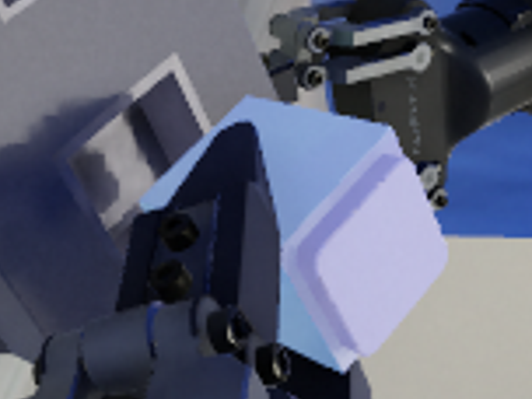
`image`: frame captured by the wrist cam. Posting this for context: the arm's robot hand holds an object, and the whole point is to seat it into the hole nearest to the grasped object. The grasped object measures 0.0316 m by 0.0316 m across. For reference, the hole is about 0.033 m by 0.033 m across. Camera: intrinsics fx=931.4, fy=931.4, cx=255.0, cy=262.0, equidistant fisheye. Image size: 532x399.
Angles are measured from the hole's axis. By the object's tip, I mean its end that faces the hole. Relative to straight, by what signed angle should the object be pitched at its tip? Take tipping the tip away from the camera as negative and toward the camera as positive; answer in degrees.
+3°

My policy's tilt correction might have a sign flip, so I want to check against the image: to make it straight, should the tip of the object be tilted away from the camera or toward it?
The tip should be tilted toward the camera.

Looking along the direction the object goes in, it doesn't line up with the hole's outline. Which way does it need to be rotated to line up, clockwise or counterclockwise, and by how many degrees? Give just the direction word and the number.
clockwise 5

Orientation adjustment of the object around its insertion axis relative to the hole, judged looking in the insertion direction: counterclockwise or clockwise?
clockwise

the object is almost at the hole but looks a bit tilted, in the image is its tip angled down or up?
its tip is angled up.

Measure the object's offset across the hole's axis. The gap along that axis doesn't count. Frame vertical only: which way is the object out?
Toward the bottom

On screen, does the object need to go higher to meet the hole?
Yes

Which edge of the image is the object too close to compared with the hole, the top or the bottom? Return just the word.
bottom

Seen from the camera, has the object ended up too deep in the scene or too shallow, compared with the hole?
Too deep

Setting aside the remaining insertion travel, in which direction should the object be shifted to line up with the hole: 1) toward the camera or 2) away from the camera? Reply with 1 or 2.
1
